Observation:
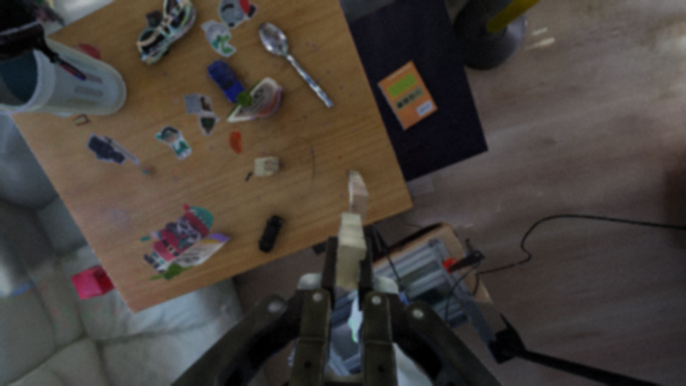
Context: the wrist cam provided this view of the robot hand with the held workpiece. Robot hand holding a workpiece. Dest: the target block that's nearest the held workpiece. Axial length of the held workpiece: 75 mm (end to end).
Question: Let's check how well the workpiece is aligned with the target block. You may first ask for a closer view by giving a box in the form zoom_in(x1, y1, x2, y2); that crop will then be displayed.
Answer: zoom_in(270, 140, 410, 280)
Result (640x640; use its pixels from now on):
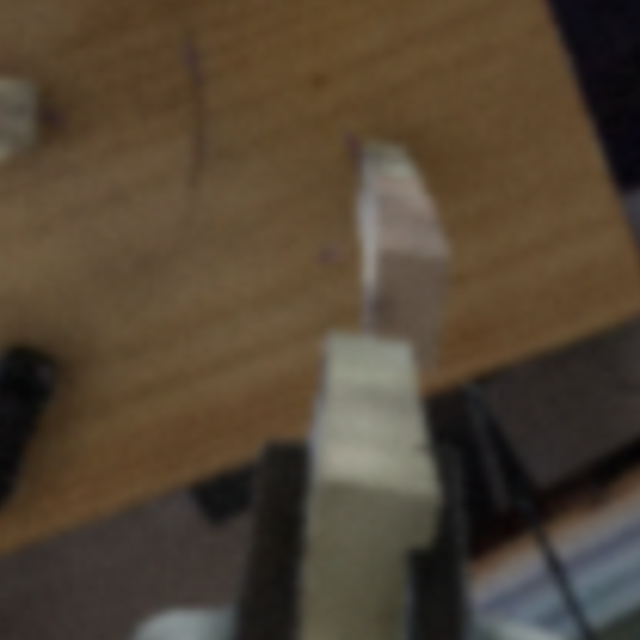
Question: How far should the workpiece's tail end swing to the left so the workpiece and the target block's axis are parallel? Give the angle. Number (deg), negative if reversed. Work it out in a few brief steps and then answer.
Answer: Leading end at [357, 400]
50 mm back along its center line: [358, 506]
If it were straight, that would be at [355, 512]
The difference has a component of 3.2 px to the right
At about 7.07 px/mm, that's 3.2 / 7.07 = 0.5 mm
Its tail end leans asin(0.5 / 50) = 1° that way, so its leading end points to the left
Answer: 1
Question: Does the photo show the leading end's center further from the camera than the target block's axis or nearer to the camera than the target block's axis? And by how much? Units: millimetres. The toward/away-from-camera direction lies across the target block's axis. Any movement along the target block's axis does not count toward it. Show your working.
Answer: Leading end at [357, 400], target block at [407, 313]
Gap along the axis ≈ 24.5 mm
Pushed straight on, it lands at [358, 362]
Its miss has a component of 46.3 px further from the camera
Scale that way ≈ 4.73 px/mm
Offset = 46.3 / 4.73 = 9.8 mm
Answer: Further, 9.8 mm
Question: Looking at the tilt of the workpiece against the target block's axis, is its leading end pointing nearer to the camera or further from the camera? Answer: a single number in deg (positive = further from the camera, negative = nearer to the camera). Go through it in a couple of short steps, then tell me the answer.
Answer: Leading end at [357, 400]
50 mm back along its center line: [358, 506]
If it were straight, that would be at [355, 512]
The difference has a component of 5.4 px nearer to the camera
At about 6.59 px/mm, that's 5.4 / 6.59 = 0.8 mm
Its tail end leans asin(0.8 / 50) = 1° that way, so its leading end points further from the camera
Answer: 1
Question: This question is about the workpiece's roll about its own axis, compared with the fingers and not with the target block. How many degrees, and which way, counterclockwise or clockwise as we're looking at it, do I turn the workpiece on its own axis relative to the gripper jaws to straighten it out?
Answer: 7 degrees counterclockwise
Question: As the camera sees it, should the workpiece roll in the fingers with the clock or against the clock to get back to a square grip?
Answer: against the clock
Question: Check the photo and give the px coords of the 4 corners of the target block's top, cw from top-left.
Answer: [376, 249], [452, 256], [437, 376], [363, 368]
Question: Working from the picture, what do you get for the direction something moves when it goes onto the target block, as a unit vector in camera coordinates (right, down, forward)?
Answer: [0.03, -0.19, 0.98]
